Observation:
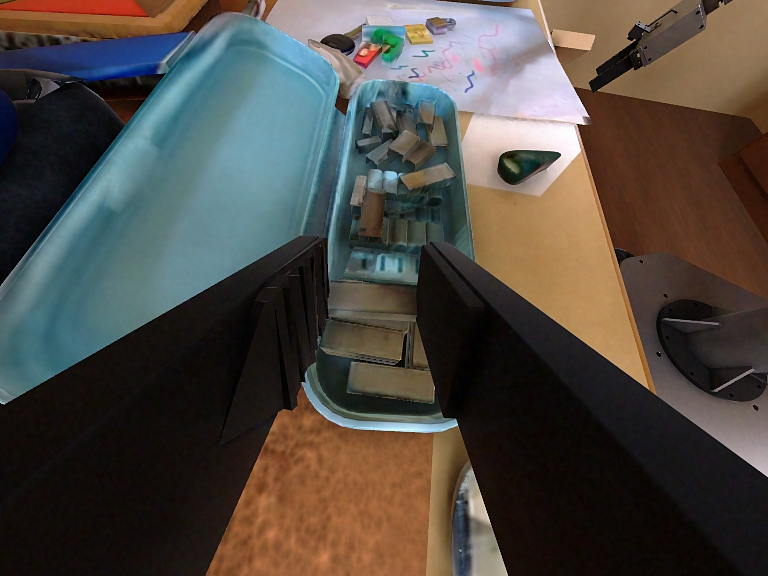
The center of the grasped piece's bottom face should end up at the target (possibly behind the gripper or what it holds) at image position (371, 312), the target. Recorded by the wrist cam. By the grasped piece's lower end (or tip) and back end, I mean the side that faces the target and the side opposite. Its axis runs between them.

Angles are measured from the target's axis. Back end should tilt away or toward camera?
toward

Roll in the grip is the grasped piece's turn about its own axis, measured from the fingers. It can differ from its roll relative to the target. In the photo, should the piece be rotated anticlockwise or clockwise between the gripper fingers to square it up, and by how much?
It should be rotated 2° anticlockwise between the fingers.

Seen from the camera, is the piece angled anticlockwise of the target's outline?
Yes
